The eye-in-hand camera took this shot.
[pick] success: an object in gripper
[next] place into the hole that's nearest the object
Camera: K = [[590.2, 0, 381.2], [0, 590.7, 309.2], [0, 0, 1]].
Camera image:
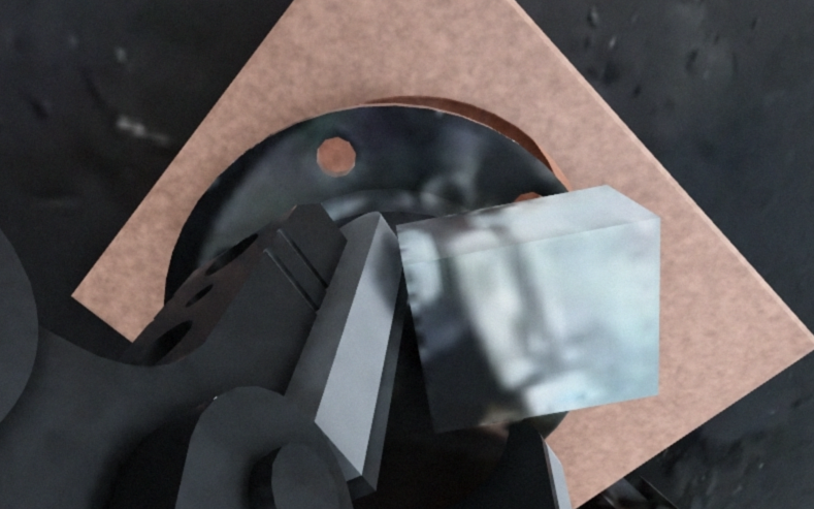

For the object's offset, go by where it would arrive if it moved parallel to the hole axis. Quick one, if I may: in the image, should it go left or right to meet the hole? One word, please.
right
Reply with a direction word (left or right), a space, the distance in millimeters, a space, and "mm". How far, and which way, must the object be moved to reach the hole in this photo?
right 4 mm
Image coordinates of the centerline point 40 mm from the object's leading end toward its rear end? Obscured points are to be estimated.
[399, 493]
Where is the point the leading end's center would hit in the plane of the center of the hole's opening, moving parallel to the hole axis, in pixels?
[395, 265]
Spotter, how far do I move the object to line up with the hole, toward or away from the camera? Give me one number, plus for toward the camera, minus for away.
-3 mm
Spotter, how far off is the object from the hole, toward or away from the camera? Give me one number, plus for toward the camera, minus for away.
+3 mm
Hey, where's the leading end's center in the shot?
[385, 324]
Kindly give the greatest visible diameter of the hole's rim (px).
352 px
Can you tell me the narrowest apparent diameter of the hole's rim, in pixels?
328 px
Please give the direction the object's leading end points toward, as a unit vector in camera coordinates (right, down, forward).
[-0.03, -0.42, 0.91]
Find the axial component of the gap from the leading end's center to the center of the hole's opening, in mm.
29 mm
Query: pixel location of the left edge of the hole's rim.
[238, 259]
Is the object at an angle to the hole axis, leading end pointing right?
No
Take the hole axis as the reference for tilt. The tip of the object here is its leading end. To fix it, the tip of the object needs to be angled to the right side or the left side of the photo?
It needs to be angled to the right side.
